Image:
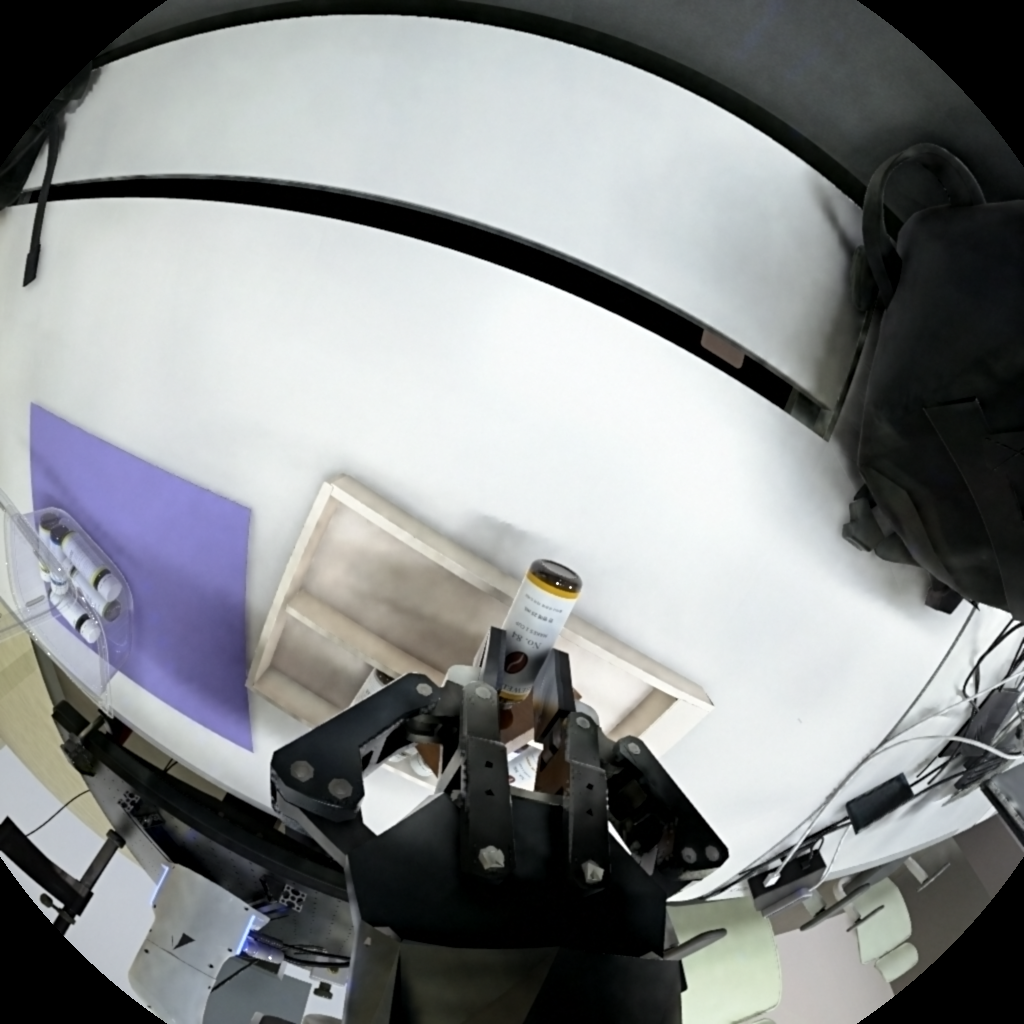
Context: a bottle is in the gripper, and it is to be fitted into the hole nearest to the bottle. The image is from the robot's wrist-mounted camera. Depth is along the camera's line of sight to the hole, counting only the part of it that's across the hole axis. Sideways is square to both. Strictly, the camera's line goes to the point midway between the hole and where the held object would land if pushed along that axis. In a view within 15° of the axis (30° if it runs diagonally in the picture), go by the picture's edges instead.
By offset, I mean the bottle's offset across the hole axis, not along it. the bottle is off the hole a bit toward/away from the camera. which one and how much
toward, 2.1 mm
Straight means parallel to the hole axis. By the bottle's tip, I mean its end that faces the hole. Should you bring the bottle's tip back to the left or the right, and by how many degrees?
The left, 14°
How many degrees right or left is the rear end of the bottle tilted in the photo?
14° left.
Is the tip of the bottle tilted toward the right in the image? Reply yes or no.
yes
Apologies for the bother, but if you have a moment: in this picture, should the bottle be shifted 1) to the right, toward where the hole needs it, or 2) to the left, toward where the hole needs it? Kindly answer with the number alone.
1
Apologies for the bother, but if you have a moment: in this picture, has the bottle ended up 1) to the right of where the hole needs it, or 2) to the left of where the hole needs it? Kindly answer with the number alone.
2
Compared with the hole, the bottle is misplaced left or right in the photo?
Left
